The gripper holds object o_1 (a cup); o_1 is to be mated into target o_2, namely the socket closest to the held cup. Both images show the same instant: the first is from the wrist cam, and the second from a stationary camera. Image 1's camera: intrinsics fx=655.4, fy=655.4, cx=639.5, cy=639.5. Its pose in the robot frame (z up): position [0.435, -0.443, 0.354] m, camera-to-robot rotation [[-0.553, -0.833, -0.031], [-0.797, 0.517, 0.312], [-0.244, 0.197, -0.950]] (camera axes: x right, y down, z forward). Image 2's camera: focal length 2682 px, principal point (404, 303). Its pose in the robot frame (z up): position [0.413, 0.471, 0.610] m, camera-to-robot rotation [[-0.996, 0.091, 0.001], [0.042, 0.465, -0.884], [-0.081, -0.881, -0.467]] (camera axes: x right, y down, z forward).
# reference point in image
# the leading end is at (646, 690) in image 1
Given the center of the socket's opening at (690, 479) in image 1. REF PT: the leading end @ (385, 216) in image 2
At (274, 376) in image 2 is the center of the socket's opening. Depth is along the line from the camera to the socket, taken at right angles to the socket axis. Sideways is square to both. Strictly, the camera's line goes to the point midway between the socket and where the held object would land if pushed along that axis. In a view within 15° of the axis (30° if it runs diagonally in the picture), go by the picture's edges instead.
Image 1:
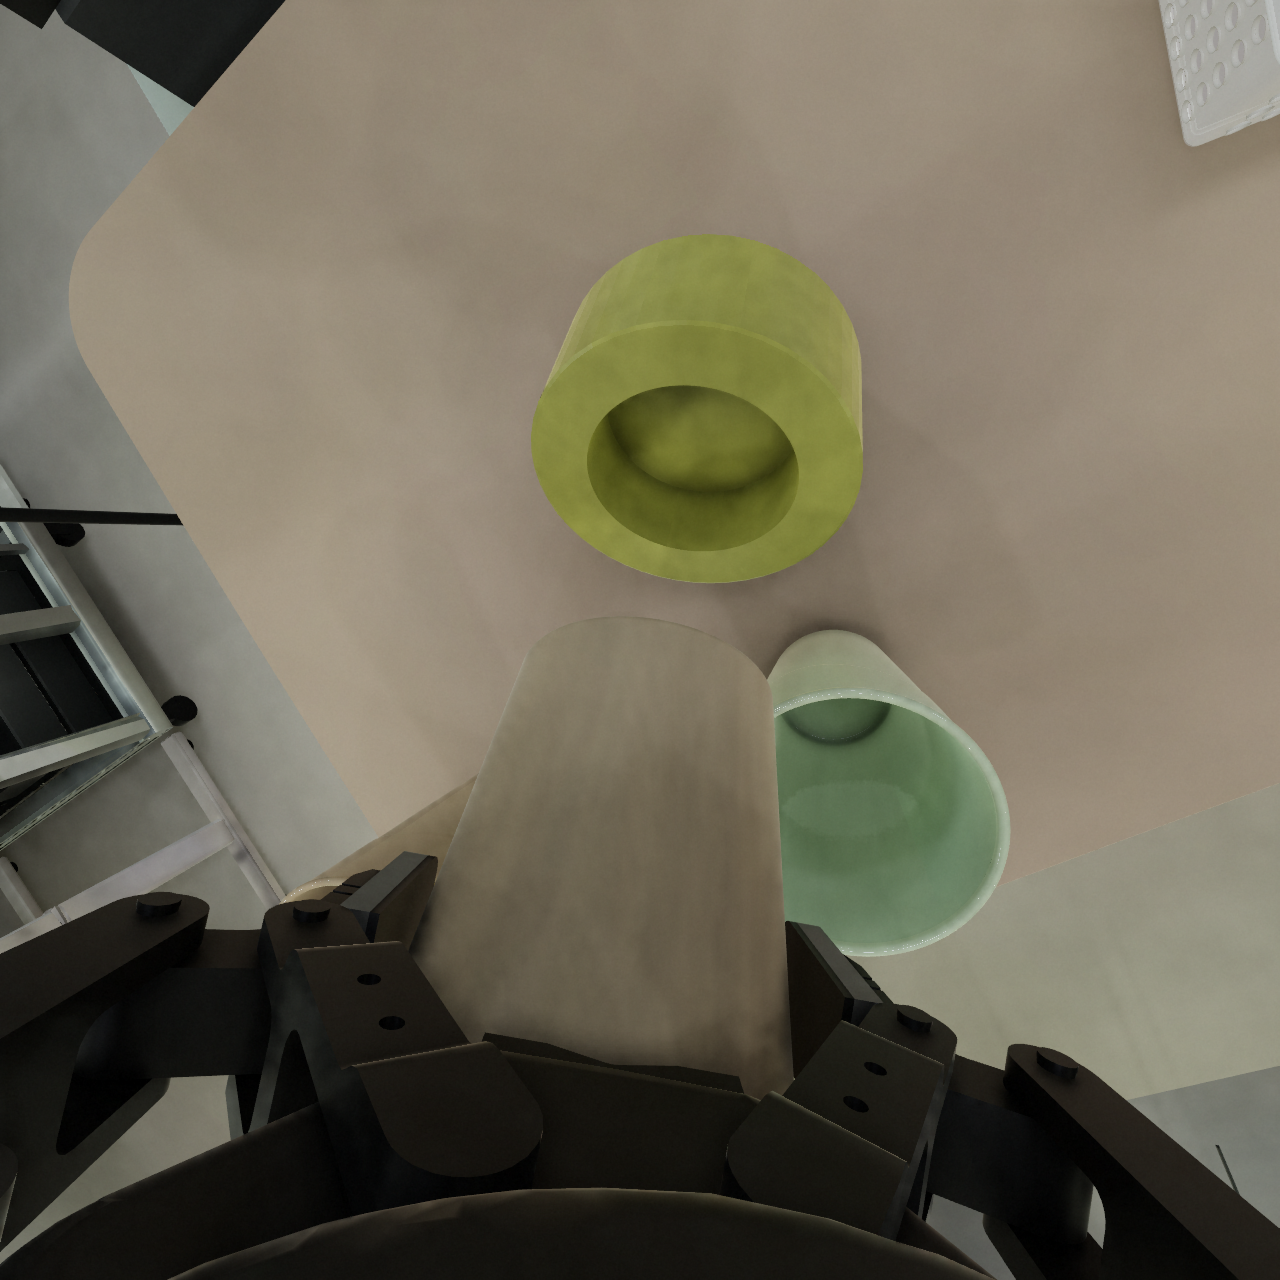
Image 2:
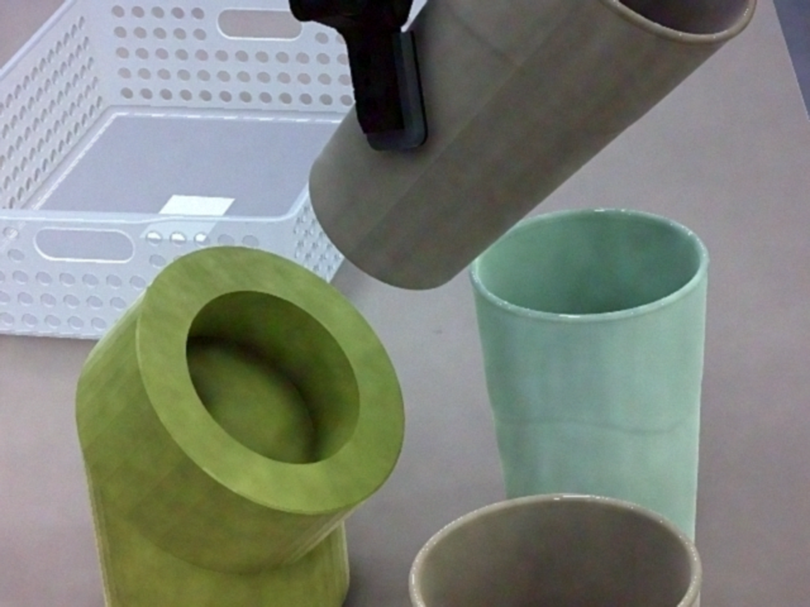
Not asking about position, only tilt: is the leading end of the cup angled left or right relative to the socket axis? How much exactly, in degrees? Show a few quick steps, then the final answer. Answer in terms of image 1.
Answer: Leading end at (646, 690)
50 mm back along its center line: (613, 886)
If it were straight, that would be at (606, 887)
The difference has a component of 6.7 px right
At about 4.61 px/mm, that's 6.7 / 4.61 = 1.5 mm
Its rear end leans asin(1.5 / 50) = 2° that way, so its leading end points left
So: left, 2°
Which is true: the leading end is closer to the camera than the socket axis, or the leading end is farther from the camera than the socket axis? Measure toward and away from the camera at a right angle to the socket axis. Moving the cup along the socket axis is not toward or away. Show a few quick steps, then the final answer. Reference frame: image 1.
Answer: Image 1: leading end at (646, 690), socket at (690, 479)
Image 2: leading end at (385, 216), socket at (274, 376)
Let g be the gap along the axis, d the offset away from image 1's camera, and s the offset to the right in image 1
s ≈ -0.7 mm
In image 1 it looks 54.5 mm out along the axis: 0.67 g + 0.74 d = 54.5
In image 2 it looks 67.9 mm out along the axis: 0.69 g - 0.24 d + 0.68 s = 67.9
Solving: g = 94.8 mm, d = -12.2 mm
So: closer
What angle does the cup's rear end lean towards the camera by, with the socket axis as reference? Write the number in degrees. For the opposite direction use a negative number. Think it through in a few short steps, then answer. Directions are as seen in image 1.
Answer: If it were straight, the cup would be seen about 61° from end-on
It's seen about 59° from end-on
Its rear end leans 61 - 59 = 2° closer to the camera, so its leading end points farther from the camera
So: 2
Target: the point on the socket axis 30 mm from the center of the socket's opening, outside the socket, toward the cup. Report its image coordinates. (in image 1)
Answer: (678, 541)
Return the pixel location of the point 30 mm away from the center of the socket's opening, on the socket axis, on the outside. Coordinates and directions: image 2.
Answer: (313, 336)
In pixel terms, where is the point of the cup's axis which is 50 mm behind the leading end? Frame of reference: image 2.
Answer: (461, 133)
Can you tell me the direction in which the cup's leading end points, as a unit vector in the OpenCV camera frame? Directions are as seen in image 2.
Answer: [-0.52, 0.55, 0.66]
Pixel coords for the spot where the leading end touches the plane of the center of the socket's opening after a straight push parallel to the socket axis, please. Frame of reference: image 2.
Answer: (256, 348)
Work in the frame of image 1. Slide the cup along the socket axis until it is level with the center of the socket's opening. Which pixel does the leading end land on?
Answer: (693, 451)
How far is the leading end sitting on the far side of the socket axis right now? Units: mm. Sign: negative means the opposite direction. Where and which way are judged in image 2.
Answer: 3.7
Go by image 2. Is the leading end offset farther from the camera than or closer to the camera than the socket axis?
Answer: farther
